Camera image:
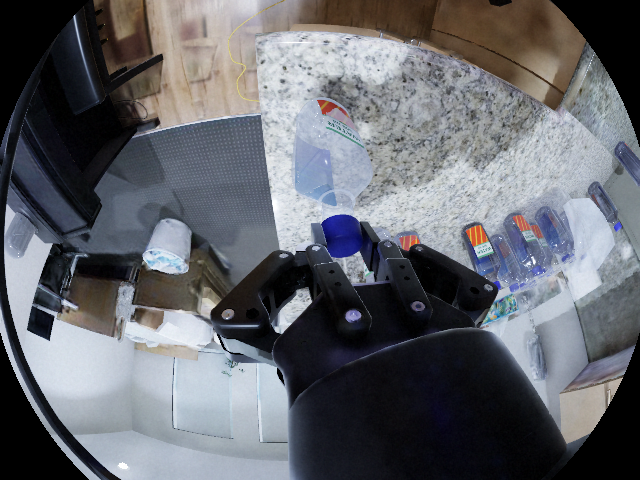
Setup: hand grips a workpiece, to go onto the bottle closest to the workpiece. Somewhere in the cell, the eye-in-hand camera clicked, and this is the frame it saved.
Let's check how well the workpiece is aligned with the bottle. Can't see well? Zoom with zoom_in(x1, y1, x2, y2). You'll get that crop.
zoom_in(300, 180, 400, 280)
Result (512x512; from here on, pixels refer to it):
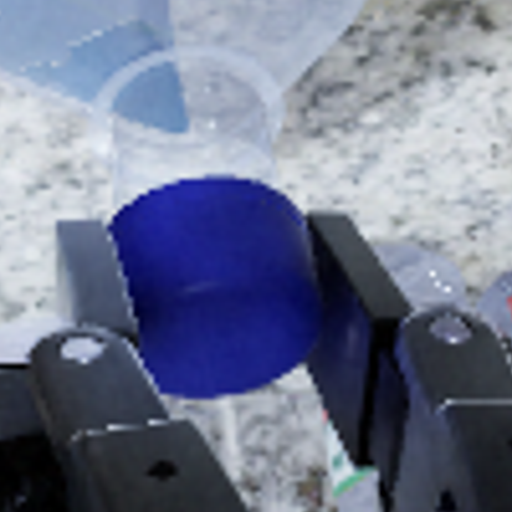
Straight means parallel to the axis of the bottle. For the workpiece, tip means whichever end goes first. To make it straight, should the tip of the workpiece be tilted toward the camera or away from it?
The tip should be tilted 4° toward the camera.
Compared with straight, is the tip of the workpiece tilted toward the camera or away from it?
The tip is tilted 4° away from the camera.
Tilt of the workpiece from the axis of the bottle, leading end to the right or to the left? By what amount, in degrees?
1° left
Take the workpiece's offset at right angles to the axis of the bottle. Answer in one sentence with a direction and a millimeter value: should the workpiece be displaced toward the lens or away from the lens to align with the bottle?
It should be displaced 2.0 mm toward the lens.
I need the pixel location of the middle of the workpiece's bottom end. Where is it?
x=202, y=245
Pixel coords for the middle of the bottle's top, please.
x=195, y=193
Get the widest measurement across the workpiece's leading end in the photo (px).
212
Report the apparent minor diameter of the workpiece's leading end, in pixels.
134
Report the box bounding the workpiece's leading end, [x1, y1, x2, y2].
[96, 172, 306, 309]
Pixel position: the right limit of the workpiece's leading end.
x=306, y=229
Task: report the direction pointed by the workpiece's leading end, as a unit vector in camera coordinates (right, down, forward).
[-0.08, -0.79, 0.60]
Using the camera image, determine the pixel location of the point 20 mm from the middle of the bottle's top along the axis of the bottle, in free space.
x=212, y=305
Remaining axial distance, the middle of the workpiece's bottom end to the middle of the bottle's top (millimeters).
8.2 mm
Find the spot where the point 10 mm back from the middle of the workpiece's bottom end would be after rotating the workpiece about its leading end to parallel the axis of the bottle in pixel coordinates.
x=210, y=302
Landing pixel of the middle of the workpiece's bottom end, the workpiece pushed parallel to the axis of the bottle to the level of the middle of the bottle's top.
x=195, y=201
